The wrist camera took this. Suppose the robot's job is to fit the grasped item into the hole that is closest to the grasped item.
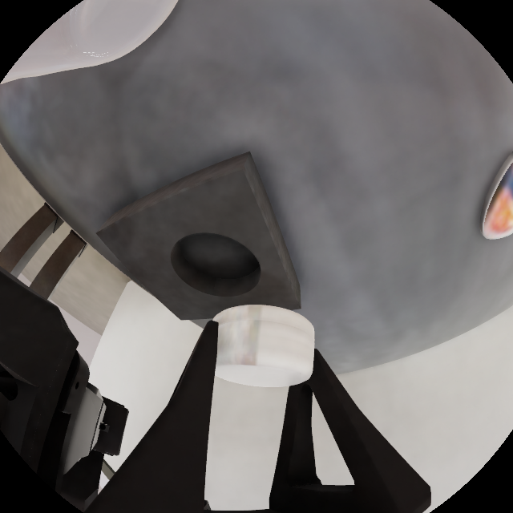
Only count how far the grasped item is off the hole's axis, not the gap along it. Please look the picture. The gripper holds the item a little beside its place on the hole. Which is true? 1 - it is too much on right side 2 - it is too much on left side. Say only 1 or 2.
1
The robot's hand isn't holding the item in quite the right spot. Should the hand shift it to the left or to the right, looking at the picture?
It should shift it to the left.
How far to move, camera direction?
4.4 mm toward the camera.
